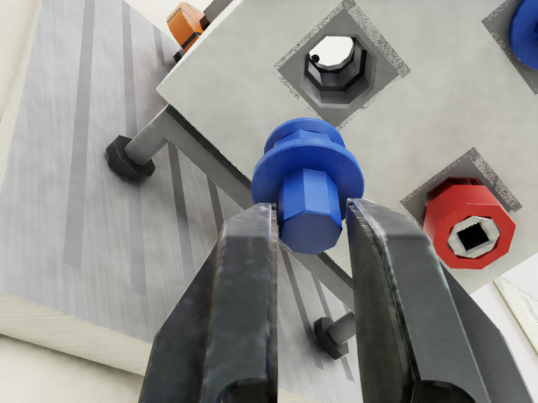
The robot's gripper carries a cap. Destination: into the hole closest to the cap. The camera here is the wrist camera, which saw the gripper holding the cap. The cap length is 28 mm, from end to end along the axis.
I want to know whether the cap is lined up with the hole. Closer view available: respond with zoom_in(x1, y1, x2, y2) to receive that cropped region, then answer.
zoom_in(160, 0, 490, 330)
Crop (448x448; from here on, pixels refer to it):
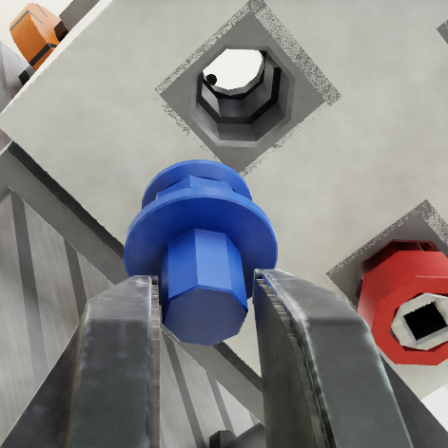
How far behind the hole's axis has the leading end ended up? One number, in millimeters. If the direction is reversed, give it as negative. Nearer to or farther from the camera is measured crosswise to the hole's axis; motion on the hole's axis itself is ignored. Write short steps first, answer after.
Leading end at (196, 199), hole at (242, 97)
Gap along the axis ≈ 36.4 mm
Pushed straight in, it lands at (192, 135)
Its miss has a component of 27.7 px away from the viewer
Scale that way ≈ 4.73 px/mm
Offset = 27.7 / 4.73 = 5.9 mm
Final answer: 5.9
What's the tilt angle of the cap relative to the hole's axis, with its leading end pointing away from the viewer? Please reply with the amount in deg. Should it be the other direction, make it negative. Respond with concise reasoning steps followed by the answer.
If it were straight, the cap would be seen about 22° from end-on
It's seen about 35° from end-on
Its rear end leans 35 - 22 = 13° away from the viewer, so its leading end points toward the viewer
Final answer: -13
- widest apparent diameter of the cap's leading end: 104 px
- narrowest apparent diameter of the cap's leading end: 85 px
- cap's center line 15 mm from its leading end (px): (200, 257)
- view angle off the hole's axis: 15°
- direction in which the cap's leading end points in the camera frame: [0.01, -0.65, 0.76]
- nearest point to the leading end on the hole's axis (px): (260, 153)
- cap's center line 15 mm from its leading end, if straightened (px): (198, 237)
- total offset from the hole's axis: 12.8 mm
